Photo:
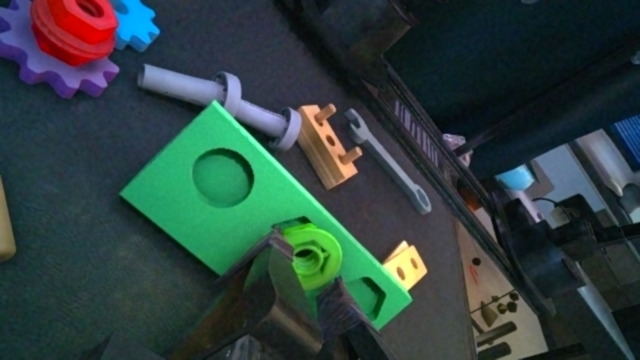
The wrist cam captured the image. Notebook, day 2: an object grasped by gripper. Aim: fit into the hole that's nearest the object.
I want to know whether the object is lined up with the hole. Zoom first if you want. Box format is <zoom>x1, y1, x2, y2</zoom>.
<zoom>240, 180, 380, 320</zoom>
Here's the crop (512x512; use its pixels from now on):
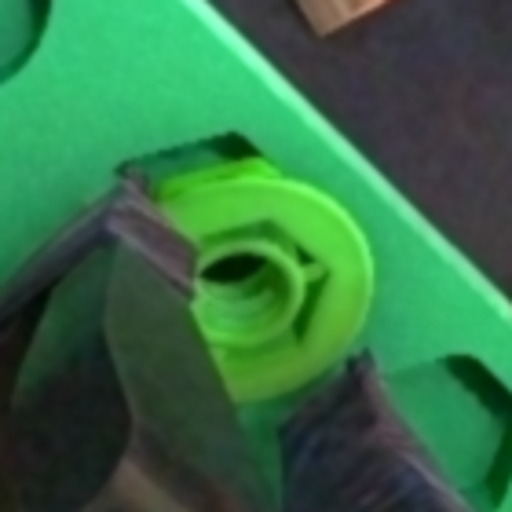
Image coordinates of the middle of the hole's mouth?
(201,239)
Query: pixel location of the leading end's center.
(227,242)
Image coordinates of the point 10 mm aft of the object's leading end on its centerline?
(237,286)
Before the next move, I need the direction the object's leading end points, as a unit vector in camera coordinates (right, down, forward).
[-0.17, -0.40, 0.90]
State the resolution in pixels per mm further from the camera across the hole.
6.7
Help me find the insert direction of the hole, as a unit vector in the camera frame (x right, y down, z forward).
[-0.15, -0.29, 0.95]
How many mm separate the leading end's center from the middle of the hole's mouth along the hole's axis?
2 mm
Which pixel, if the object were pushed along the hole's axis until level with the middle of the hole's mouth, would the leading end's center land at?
(225,235)
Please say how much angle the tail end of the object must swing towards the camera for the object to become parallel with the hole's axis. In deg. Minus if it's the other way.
7.1
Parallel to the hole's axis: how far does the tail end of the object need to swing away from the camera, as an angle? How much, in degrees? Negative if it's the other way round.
-7.1
